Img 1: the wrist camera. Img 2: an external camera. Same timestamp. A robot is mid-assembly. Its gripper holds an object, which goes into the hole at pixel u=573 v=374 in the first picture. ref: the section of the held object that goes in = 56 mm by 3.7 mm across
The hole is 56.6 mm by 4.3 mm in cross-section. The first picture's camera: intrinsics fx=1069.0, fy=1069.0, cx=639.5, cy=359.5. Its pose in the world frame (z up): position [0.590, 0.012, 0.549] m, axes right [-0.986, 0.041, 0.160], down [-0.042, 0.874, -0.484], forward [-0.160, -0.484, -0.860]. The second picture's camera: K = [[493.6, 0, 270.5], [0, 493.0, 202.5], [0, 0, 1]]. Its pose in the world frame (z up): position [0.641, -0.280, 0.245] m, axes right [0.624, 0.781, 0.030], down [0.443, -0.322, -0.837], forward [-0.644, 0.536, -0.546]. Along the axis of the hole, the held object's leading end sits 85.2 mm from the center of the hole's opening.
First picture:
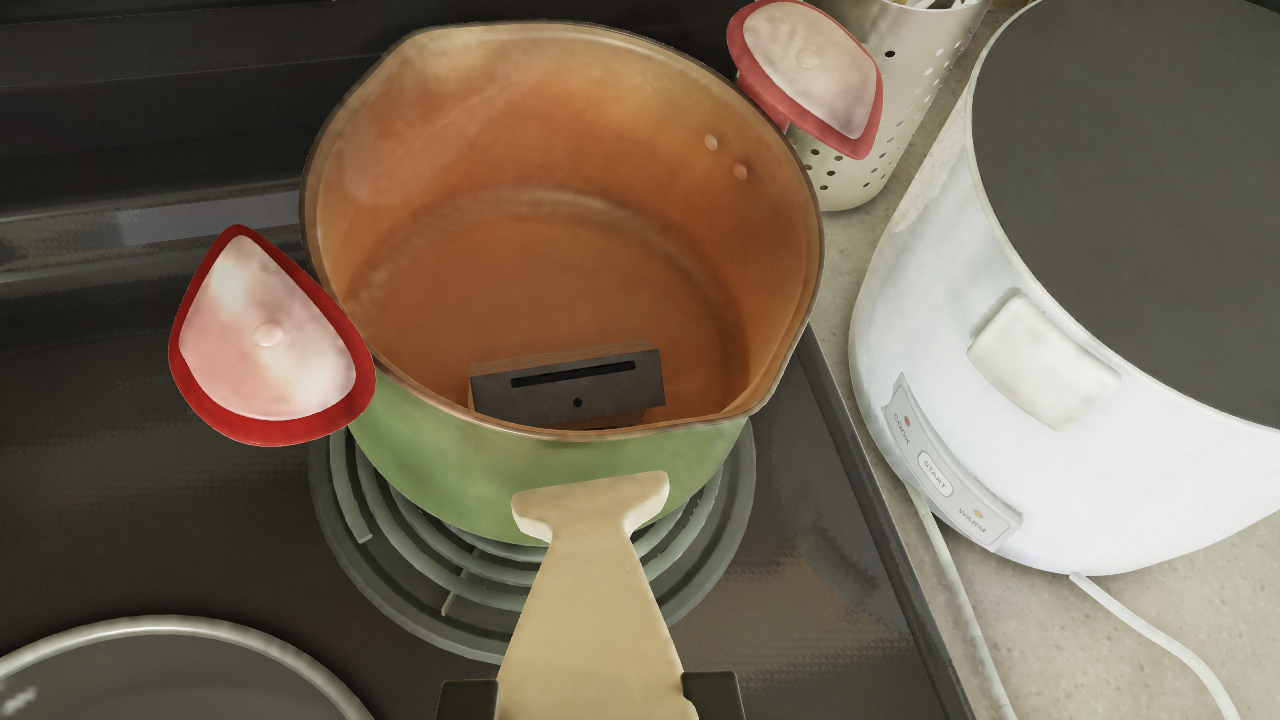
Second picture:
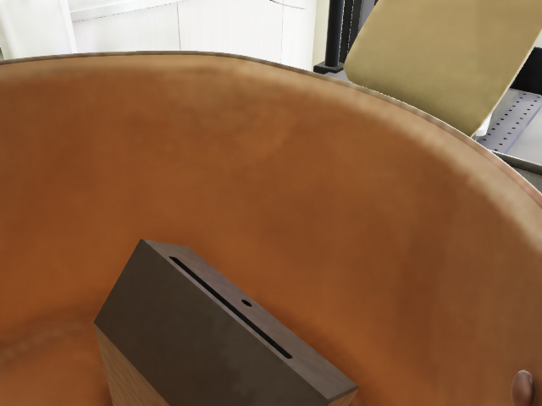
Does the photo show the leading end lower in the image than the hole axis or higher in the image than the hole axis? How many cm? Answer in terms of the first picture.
2.65 cm lower
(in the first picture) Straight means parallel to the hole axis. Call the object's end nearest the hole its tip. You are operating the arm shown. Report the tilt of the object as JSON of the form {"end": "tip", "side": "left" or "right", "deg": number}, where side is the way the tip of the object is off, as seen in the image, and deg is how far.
{"end": "tip", "side": "right", "deg": 6.3}
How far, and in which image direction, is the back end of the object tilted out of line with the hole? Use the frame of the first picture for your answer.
6.3° to the left
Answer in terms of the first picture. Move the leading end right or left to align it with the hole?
right
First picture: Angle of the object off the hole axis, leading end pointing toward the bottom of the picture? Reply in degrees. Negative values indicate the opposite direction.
8.9
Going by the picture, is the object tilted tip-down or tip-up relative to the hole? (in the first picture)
tip-down
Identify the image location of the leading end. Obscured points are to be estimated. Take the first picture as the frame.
[591, 482]
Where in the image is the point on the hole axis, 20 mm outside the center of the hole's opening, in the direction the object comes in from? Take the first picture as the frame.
[577, 382]
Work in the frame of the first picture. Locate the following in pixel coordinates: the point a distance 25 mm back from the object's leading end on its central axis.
[590, 491]
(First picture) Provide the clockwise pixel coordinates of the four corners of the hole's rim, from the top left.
[510, 378], [634, 360], [636, 369], [511, 388]
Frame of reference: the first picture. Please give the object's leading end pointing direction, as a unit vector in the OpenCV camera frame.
[-0.04, -0.01, 1.00]
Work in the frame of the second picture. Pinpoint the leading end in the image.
[396, 108]
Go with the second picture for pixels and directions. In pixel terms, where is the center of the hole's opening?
[226, 303]
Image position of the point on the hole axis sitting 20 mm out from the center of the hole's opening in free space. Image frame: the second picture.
[256, 251]
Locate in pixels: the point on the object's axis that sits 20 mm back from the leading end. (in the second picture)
[429, 56]
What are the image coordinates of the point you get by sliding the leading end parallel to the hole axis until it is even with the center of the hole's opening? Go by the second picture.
[273, 310]
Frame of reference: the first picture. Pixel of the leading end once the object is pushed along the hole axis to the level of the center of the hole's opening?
[571, 431]
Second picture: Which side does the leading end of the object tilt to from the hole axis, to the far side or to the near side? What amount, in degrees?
10.9 deg to the far side
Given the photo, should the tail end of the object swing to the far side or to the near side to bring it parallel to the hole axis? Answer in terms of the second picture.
far side
